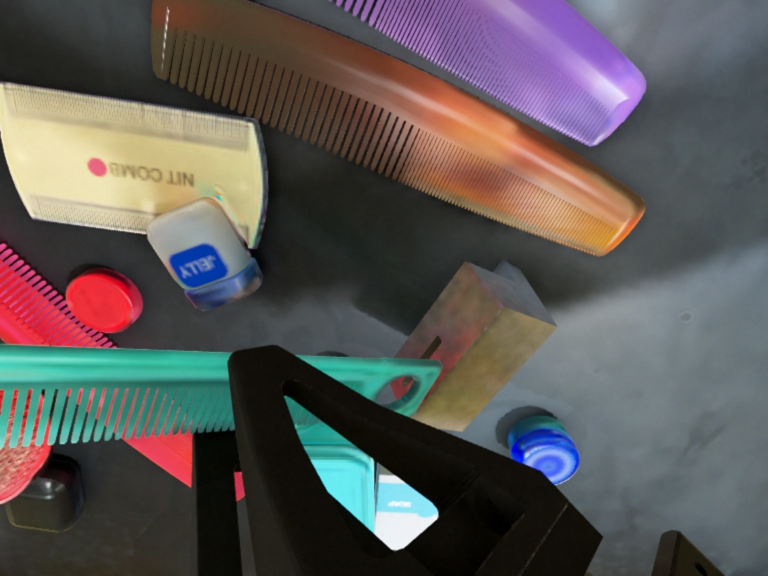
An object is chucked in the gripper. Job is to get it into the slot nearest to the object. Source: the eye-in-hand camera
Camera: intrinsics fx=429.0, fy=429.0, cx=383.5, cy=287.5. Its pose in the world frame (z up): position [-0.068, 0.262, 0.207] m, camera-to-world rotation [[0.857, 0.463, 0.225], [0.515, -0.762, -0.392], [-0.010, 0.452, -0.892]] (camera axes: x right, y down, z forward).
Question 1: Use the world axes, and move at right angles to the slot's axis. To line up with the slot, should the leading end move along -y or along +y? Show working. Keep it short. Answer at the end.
Move down in the image ≈ -10.3 mm, along [0.23, -0.77, 0.60]
Move farther from the camera ≈ 18.1 mm, along [-0.28, -0.64, -0.72]
y: -10.3 × -0.77 + 18.1 × -0.64 = -3.7 mm
Final answer: -y
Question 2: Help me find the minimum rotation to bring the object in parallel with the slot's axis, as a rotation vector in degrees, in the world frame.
[-1, -10, -3]
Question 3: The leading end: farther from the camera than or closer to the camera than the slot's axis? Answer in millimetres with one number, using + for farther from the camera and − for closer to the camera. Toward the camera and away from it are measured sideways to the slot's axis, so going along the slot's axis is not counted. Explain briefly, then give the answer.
Leading end at x=425, y=390, slot at x=421, y=362
Gap along the axis ≈ 10.0 mm
Pushed straight in, it lands at x=444, y=393
Its miss has a component of 29.1 px closer to the camera
Scale that way ≈ 1.61 px/mm
Offset = 29.1 / 1.61 = 18.1 mm
Final answer: -18.1
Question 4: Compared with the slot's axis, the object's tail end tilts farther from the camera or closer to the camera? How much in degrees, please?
Closer, 6 degrees
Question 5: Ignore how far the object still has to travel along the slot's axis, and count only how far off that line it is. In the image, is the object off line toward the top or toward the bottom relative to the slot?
Toward the bottom
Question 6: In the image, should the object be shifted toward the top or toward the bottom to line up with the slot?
Toward the top
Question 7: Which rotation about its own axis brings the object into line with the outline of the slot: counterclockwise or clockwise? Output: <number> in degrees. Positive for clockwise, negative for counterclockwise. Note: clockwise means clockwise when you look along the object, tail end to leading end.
5
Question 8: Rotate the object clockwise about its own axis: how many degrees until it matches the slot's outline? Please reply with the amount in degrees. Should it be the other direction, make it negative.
5
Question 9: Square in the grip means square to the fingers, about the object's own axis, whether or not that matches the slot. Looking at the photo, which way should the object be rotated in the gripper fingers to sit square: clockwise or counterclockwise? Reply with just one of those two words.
clockwise
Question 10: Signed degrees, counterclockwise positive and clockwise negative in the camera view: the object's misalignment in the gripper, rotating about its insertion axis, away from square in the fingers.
6°
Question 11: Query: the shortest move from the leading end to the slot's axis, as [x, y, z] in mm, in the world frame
[-7.4, -3.6, -19.2]
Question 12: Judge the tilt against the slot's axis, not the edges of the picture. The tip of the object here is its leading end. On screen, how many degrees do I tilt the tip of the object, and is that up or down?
8°, down
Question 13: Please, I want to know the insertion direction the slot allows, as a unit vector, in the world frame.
[0.93, 0.00, -0.36]
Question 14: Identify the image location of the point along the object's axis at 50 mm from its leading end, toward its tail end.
x=312, y=393
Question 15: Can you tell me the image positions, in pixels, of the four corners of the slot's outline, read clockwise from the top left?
x=438, y=334, x=442, y=341, x=404, y=389, x=401, y=382
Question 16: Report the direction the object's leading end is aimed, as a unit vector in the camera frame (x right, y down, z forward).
[0.77, 0.13, 0.63]
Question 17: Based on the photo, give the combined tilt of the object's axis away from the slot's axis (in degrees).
10 degrees
